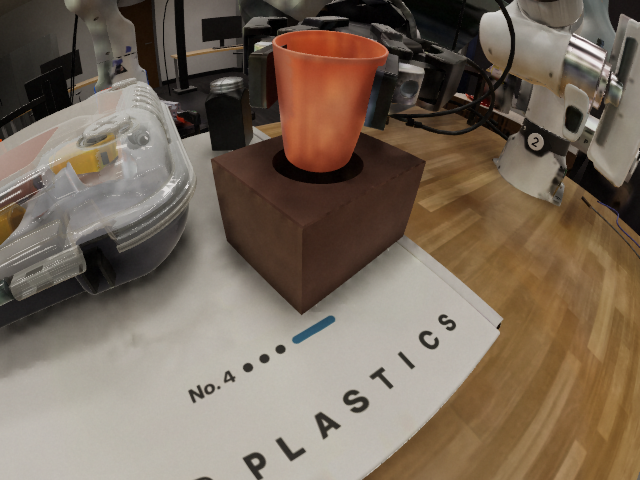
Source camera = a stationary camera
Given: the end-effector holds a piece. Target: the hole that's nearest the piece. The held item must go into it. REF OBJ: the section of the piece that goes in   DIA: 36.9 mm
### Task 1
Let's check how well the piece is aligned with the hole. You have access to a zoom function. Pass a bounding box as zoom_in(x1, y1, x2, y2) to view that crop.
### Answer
zoom_in(180, 20, 410, 250)
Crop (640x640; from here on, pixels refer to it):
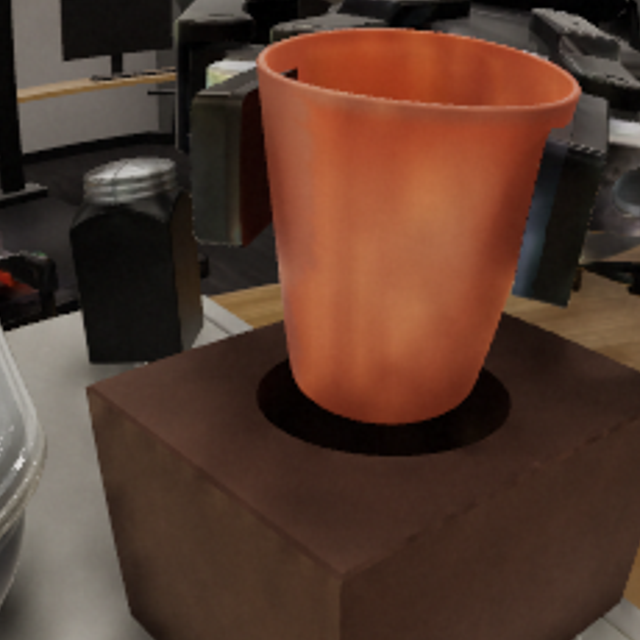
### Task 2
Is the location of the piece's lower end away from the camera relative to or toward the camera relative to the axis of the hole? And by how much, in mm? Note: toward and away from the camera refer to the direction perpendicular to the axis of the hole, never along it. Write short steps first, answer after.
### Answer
Leading end at (383, 369), hole at (384, 390)
Gap along the axis ≈ 3.5 mm
Pushed straight in, it lands at (382, 388)
Its miss has a component of 2.3 px away from the camera
Scale that way ≈ 2.67 px/mm
Offset = 2.3 / 2.67 = 0.9 mm
Final answer: Away, 0.9 mm
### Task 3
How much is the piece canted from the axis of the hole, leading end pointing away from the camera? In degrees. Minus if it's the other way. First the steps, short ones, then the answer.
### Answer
If it were straight, the piece would be seen about 65° from end-on
It's seen about 52° from end-on
Its rear end leans 65 - 52 = 13° toward the camera, so its leading end points away from the camera
Final answer: 13
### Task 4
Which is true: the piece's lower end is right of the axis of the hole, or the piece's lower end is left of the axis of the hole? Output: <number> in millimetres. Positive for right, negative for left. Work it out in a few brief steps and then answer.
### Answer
Leading end at (383, 369), hole at (384, 390)
Gap along the axis ≈ 3.5 mm
Pushed straight in, it lands at (382, 388)
Its miss has a component of 2.2 px left
Scale that way ≈ 6.04 px/mm
Offset = 2.2 / 6.04 = 0.4 mm
Final answer: -0.4
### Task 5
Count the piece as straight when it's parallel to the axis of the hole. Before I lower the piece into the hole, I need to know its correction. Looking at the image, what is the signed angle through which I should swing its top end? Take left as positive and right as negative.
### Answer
3°
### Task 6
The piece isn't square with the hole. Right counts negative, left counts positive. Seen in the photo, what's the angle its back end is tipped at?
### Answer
-3°
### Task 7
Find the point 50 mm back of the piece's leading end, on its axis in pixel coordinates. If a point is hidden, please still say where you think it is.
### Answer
(419, 74)
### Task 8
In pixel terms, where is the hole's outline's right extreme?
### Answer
(511, 399)
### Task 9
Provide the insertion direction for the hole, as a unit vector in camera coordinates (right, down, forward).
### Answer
[-0.05, 0.73, 0.68]
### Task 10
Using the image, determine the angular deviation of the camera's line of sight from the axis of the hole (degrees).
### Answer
63 degrees
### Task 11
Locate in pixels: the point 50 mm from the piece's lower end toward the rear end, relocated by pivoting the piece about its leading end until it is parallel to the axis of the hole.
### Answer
(402, 61)
